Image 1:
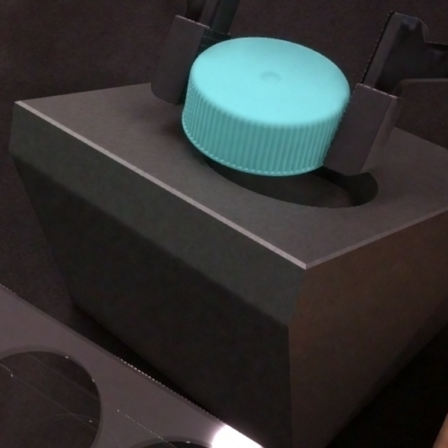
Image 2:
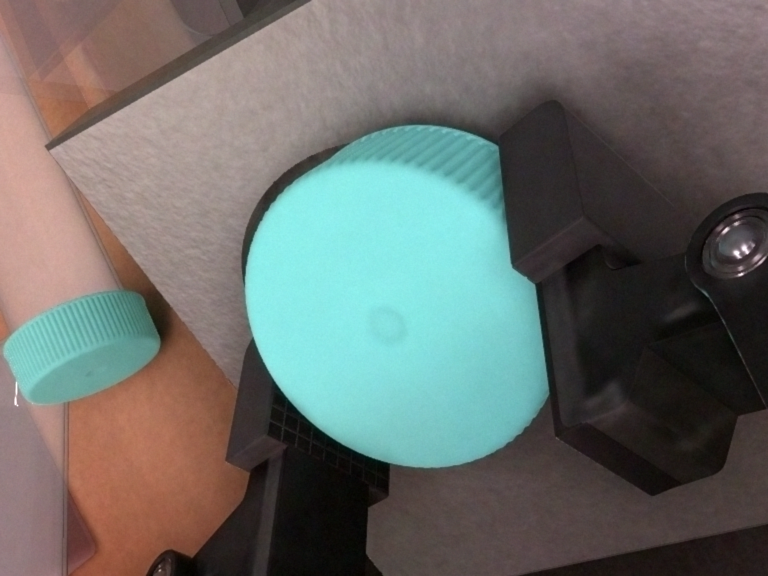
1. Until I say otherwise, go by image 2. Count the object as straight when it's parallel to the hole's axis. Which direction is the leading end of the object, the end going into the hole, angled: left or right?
right

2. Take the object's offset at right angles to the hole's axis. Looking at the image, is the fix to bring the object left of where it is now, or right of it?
The fix is to bring it left.

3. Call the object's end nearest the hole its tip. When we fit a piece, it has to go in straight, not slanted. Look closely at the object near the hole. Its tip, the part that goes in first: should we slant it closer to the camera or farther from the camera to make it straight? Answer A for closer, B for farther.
A

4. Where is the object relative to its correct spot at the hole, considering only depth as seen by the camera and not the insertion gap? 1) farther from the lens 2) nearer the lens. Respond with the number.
2

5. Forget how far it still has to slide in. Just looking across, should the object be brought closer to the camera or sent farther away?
farther away
